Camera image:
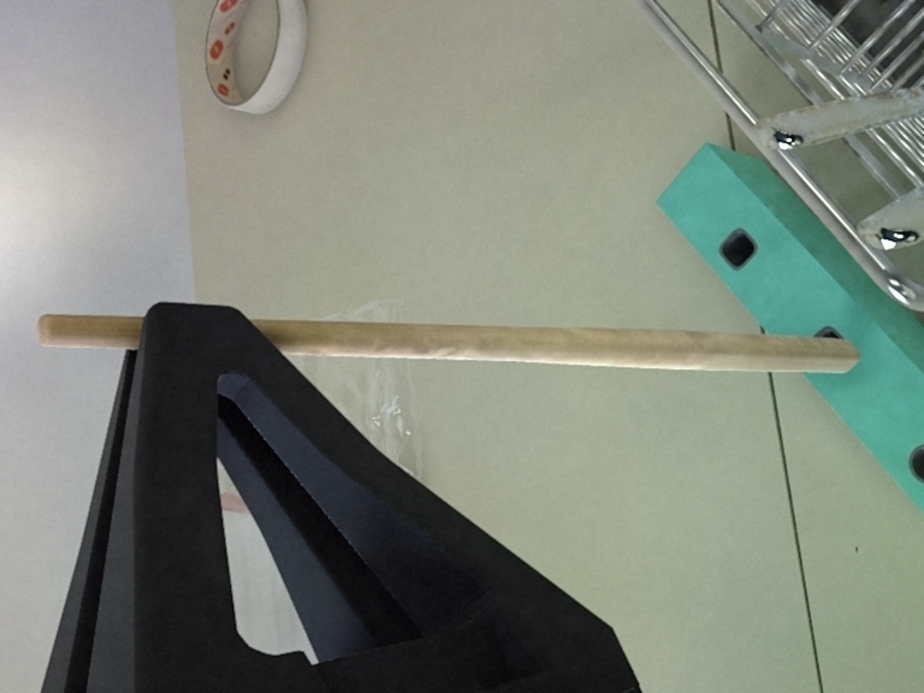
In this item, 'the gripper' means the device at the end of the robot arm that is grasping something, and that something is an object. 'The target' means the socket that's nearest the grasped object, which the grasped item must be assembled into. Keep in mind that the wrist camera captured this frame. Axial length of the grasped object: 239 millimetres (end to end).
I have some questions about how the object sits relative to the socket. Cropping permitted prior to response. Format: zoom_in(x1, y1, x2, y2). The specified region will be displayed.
zoom_in(764, 280, 924, 440)
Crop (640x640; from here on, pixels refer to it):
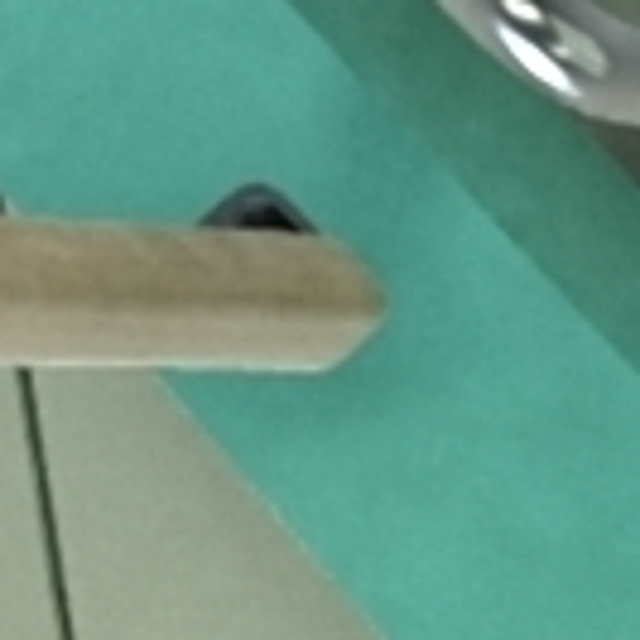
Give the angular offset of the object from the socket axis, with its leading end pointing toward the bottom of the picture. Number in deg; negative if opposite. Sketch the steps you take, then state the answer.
Leading end at [326, 302]
30 mm back along its center line: [133, 296]
If it were straight, that would be at [150, 295]
The difference has a component of 2.0 px toward the bottom of the picture
At about 14.09 px/mm, that's 2.0 / 14.09 = 0.1 mm
Its back end leans asin(0.1 / 30) = 0° that way
Answer: 0
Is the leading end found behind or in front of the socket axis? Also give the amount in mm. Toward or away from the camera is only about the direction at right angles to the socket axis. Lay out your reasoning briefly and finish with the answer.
Leading end at [326, 302], socket at [252, 274]
Gap along the axis ≈ 5.8 mm
Pushed straight in, it lands at [357, 304]
Its miss has a component of 107.2 px toward the viewer
Scale that way ≈ 12.62 px/mm
Offset = 107.2 / 12.62 = 8.5 mm
Answer: In front, 8.5 mm
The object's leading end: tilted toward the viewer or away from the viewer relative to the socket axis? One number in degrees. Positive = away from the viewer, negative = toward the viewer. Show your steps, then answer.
Leading end at [326, 302]
30 mm back along its center line: [133, 296]
If it were straight, that would be at [150, 295]
The difference has a component of 16.5 px away from the viewer
At about 13.5 px/mm, that's 16.5 / 13.5 = 1.2 mm
Its back end leans asin(1.2 / 30) = 2° that way, so its leading end points toward the viewer
Answer: -2
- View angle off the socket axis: 24°
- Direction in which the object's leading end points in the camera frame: [0.73, 0.02, 0.68]
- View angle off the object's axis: 25°
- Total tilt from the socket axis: 2°
